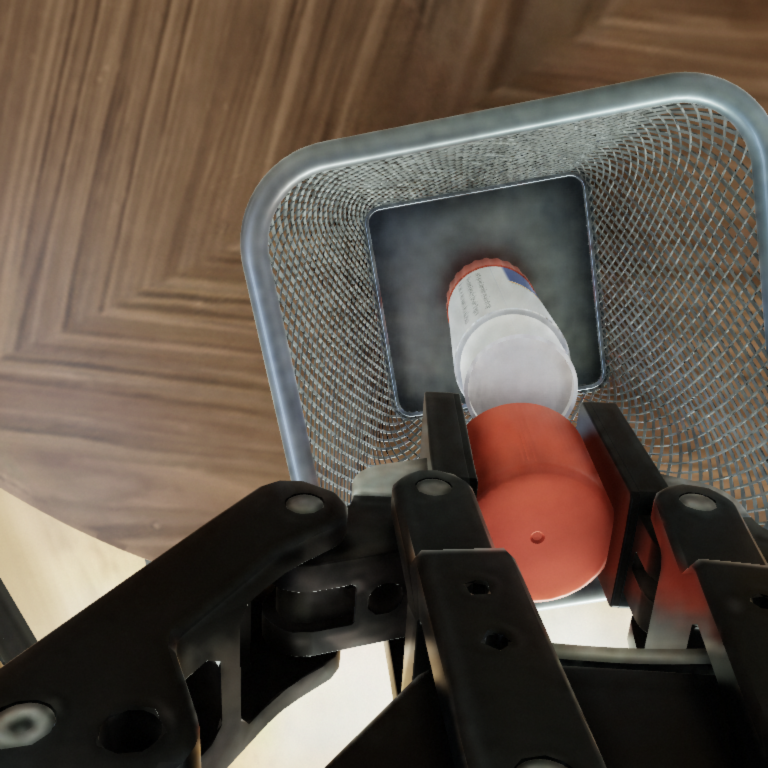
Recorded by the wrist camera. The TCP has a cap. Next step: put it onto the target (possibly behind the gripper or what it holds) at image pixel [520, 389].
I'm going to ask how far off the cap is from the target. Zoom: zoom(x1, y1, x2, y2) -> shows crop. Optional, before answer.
zoom(300, 300, 630, 630)
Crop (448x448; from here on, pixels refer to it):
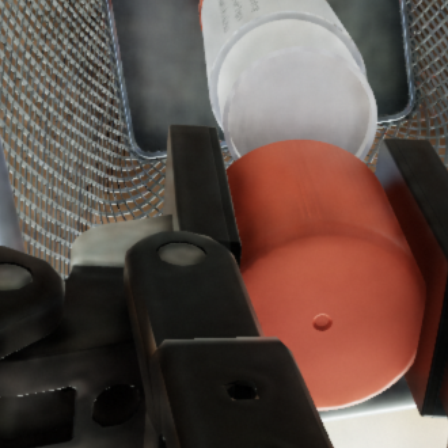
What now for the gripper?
Tilt the cap's back end 6° to the near side, pivoting on its leading end. Shift the cap 5.2 mm right and 10.3 mm to the near side. Then slide it straight on.
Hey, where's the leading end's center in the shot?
(294, 225)
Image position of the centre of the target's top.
(299, 121)
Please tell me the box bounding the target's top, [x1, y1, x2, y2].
[223, 46, 376, 193]
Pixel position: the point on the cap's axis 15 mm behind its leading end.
(309, 278)
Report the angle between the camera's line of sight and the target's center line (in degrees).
17°
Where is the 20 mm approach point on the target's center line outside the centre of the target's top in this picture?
(315, 163)
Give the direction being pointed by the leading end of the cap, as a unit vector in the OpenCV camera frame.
[0.01, -0.37, 0.93]
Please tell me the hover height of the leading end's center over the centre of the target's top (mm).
13.5 mm
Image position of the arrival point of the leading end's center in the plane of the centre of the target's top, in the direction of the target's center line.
(285, 193)
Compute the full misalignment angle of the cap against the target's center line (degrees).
6°
